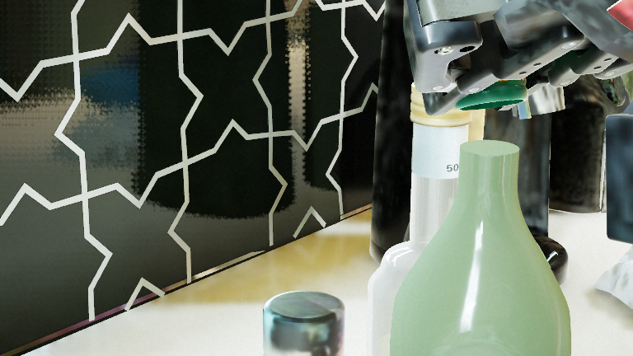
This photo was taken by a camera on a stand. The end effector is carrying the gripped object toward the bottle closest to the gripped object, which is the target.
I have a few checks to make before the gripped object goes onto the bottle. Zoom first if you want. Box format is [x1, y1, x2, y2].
[420, 60, 550, 190]
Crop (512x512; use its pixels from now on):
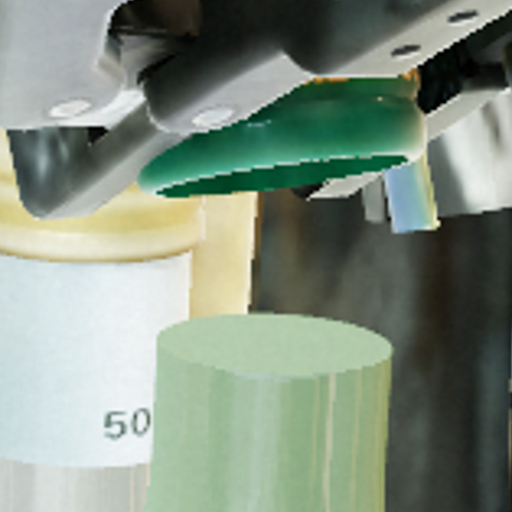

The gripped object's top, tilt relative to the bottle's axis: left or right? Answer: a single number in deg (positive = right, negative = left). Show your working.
Bottom at x=282, y=176
10 mm back along its center line: x=270, y=84
If it were straight, that would be at x=287, y=85
The difference has a component of 16.9 px left
At about 9.48 px/mm, that's 16.9 / 9.48 = 1.8 mm
Its top leans asin(1.8 / 10) = 10° that way, so its bottom points right
Final answer: -10

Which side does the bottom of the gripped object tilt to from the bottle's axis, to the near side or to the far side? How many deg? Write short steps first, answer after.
If it were straight, the gripped object would be seen about 77° from end-on
It's seen about 95° from end-on
Its top leans 95 - 77 = 18° to the far side, so its bottom points to the near side
Final answer: Near side, 18 degrees

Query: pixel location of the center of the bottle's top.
x=273, y=343

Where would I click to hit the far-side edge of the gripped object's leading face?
x=289, y=188

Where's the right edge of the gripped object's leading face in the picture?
x=429, y=156

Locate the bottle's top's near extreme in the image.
x=271, y=374

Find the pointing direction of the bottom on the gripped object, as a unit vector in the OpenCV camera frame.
[0.12, 0.99, -0.05]

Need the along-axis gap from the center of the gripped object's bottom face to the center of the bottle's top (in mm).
18.6 mm

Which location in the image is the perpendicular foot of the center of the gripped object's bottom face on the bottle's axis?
x=282, y=176

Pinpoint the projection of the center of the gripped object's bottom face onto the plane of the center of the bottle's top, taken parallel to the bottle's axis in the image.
x=273, y=343
